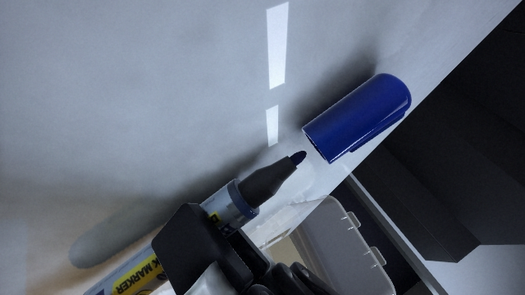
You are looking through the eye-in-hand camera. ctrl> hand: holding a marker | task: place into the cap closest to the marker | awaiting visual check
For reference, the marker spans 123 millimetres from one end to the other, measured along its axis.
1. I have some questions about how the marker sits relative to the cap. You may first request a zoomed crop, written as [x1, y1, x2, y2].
[240, 90, 350, 200]
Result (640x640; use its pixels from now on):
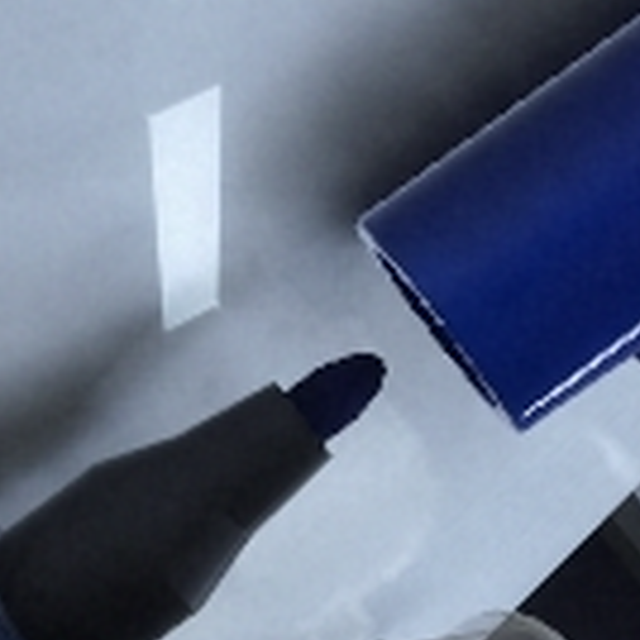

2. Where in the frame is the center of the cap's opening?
(434, 327)

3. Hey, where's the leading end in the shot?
(383, 359)

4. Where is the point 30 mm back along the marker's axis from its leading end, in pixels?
(49, 607)

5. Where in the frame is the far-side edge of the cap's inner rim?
(429, 330)

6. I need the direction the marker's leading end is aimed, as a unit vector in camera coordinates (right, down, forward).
[0.79, -0.61, -0.08]

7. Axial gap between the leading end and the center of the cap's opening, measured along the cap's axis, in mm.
3.9 mm

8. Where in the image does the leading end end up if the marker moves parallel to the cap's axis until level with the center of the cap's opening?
(429, 325)

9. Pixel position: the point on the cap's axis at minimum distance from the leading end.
(385, 361)

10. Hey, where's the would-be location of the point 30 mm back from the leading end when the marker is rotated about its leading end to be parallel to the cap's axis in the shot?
(53, 594)

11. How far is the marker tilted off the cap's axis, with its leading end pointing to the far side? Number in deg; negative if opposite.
5

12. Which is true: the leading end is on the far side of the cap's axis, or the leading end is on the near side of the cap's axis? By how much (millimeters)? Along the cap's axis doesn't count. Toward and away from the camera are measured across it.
Unclear from this view: probably between 9.0 mm to the near side and 13.0 mm to the far side. I'd look again from closer, or from another side.

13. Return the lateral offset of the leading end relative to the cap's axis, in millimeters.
3.2 mm
